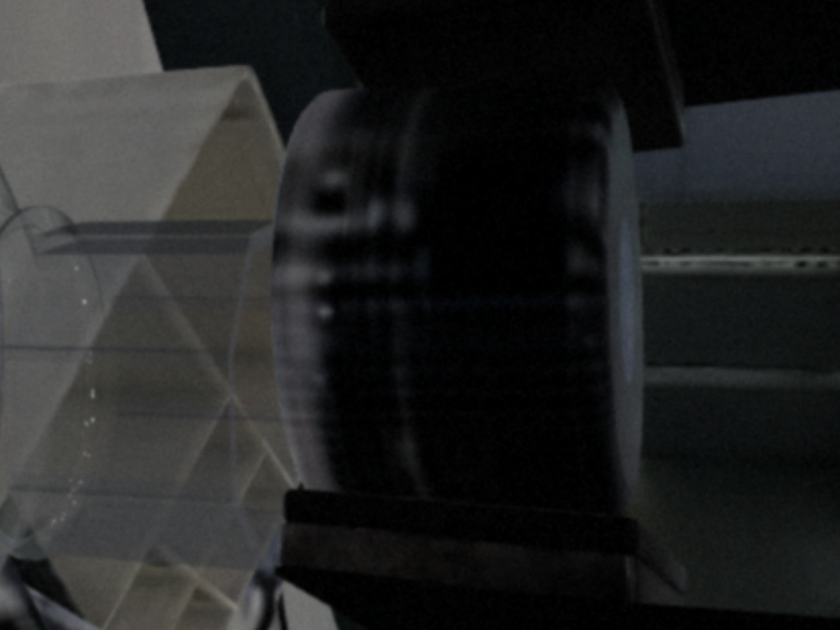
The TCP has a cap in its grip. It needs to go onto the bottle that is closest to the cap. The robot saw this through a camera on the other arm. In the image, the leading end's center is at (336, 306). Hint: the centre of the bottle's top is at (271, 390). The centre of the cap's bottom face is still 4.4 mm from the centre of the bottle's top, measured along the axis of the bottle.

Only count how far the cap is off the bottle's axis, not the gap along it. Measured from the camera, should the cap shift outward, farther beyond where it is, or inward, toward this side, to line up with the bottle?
Inward

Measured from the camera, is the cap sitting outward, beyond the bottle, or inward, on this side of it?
Outward

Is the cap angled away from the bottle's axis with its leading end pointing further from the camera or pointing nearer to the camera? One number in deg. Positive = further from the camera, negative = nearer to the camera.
5.7

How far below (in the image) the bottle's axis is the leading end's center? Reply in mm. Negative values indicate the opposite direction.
-6.3

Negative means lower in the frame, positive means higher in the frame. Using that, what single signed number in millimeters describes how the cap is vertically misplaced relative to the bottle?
+6.3 mm
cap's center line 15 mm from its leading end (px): (546, 302)
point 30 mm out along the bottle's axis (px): (714, 403)
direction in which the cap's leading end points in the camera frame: [-0.90, 0.02, 0.45]
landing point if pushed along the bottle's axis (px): (277, 305)
